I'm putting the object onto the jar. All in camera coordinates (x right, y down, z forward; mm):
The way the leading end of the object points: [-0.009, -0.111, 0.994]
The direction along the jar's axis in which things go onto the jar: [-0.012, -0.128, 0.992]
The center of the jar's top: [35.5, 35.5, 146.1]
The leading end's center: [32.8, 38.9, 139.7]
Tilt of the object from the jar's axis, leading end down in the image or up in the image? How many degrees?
1.0° down

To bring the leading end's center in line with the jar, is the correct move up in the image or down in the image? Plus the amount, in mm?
3 mm up

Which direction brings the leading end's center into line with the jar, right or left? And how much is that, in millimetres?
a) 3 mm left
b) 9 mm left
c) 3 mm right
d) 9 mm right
c
